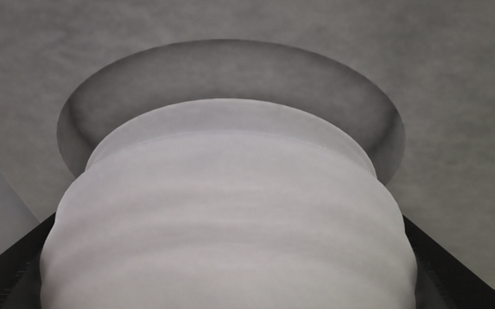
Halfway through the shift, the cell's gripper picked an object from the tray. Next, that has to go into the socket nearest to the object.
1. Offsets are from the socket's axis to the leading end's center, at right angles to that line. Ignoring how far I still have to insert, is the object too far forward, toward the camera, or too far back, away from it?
It's too far back.
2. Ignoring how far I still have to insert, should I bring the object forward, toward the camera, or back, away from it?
I should bring it forward.
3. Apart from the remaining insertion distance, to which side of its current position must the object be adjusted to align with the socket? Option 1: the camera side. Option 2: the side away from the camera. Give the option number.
1
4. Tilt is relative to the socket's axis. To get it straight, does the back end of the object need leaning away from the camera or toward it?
Away from the camera
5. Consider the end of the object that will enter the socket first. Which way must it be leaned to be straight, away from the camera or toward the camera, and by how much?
Toward the camera, 5°
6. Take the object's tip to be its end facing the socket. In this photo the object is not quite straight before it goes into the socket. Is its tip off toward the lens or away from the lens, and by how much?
Away from the lens, 5°
